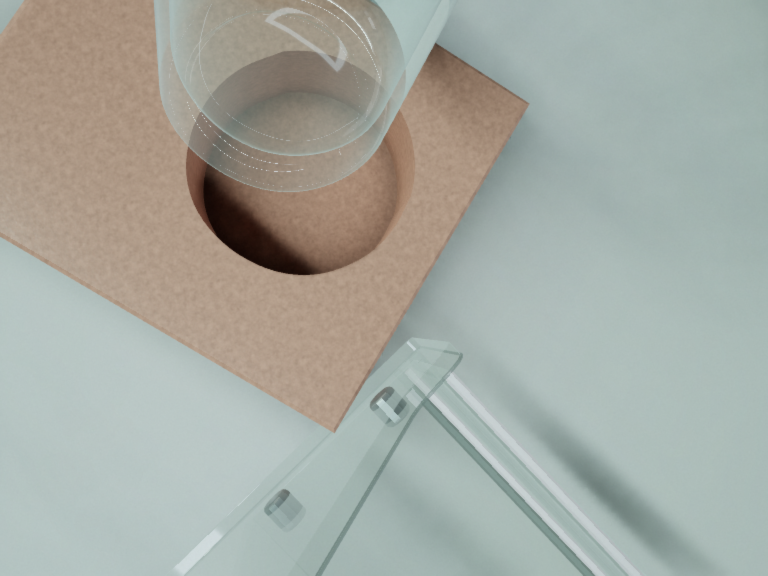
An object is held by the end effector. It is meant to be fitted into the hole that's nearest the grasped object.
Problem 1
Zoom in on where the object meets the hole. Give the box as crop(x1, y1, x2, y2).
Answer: crop(10, 0, 480, 470)
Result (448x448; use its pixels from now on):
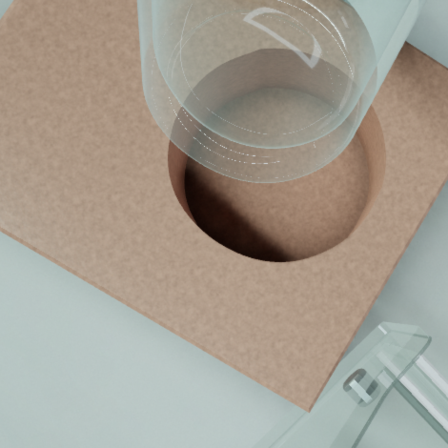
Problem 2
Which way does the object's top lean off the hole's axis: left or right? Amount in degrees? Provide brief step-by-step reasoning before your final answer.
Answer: Leading end at [256, 85]
20 mm back along its center line: [269, 26]
If it were straight, that would be at [253, 48]
The difference has a component of 16.5 px right
At about 5.79 px/mm, that's 16.5 / 5.79 = 2.8 mm
Its top leans asin(2.8 / 20) = 8° that way, so its leading end points left
Answer: Right, 8°
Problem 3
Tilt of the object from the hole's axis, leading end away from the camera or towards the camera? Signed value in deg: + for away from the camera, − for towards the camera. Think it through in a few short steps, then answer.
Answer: If it were straight, the object would be seen about 18° from end-on
It's seen about 31° from end-on
Its top leans 31 - 18 = 13° away from the camera, so its leading end points towards the camera
Answer: -13
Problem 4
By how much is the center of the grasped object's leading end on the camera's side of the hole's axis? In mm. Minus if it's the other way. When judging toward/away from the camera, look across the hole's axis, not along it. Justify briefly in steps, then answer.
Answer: Leading end at [256, 85], hole at [278, 155]
Gap along the axis ≈ 5.3 mm
Pushed straight in, it lands at [257, 94]
Its miss has a component of 61.1 px away from the camera
Scale that way ≈ 4.71 px/mm
Offset = 61.1 / 4.71 = 13.0 mm
Answer: -13.0
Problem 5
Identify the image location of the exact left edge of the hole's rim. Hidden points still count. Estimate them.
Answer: [167, 156]
